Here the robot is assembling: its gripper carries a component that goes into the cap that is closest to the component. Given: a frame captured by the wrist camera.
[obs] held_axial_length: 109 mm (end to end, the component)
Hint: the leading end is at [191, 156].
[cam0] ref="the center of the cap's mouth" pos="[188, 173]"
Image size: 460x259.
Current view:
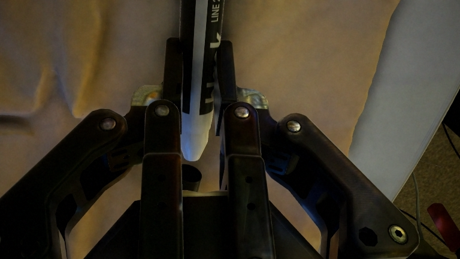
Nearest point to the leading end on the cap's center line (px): [195, 150]
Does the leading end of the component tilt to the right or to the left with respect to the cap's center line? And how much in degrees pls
13° right
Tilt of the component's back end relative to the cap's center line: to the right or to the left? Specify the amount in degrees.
13° left
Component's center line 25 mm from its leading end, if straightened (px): [206, 114]
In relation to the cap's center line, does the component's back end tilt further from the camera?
No
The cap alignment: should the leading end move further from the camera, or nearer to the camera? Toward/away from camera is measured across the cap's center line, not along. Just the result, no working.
Further
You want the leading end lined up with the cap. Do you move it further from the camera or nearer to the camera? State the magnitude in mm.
6.1 mm further
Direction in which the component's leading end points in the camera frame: [-0.11, 0.85, 0.52]
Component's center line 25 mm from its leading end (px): [194, 112]
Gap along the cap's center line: 14.7 mm
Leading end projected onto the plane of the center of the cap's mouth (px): [183, 179]
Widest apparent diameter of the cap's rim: 28 px
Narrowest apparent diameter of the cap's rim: 16 px
